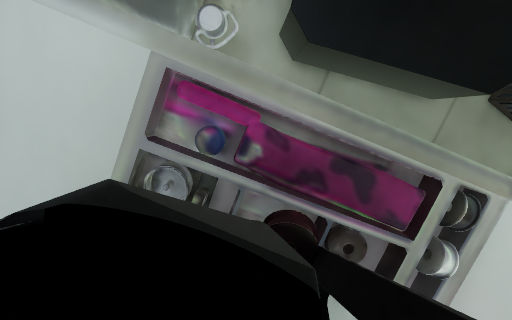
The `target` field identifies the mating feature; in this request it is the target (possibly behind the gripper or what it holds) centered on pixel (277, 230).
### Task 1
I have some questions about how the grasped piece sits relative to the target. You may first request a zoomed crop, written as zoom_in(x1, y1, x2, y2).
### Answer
zoom_in(140, 70, 390, 320)
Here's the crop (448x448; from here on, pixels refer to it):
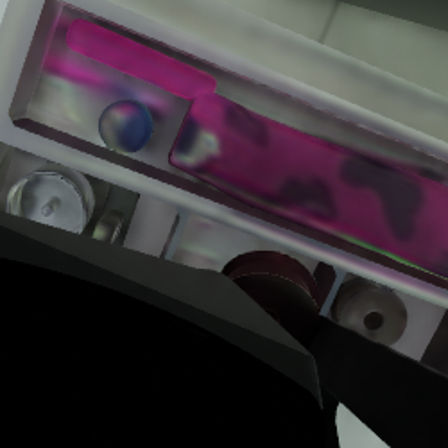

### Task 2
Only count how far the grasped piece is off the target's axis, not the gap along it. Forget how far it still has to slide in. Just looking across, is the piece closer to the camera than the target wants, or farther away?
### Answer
closer

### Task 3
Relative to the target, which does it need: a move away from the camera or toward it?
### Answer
away

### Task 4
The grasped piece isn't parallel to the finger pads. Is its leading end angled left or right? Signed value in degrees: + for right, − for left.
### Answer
+1

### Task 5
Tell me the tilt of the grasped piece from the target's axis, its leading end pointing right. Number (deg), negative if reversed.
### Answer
+15

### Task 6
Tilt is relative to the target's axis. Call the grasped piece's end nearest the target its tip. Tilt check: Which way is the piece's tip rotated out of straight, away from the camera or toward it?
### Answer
The tip is rotated 7° toward the camera.

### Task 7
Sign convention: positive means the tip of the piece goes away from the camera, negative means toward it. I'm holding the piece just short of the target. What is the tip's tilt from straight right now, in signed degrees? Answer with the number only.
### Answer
-7

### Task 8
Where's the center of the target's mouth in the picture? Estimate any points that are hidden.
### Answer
(246, 288)

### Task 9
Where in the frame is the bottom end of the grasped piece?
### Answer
(266, 293)

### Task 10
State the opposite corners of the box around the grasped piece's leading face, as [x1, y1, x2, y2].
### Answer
[216, 249, 318, 334]

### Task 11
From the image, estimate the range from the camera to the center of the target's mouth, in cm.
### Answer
13.0 cm

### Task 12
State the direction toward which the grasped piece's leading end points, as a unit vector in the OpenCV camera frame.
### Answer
[0.17, -0.35, 0.92]

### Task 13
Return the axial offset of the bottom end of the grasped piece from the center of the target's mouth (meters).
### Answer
0.0307 m

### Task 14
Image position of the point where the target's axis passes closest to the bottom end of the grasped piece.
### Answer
(264, 354)

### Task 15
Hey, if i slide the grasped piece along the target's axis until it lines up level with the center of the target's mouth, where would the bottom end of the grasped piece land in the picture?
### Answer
(247, 241)
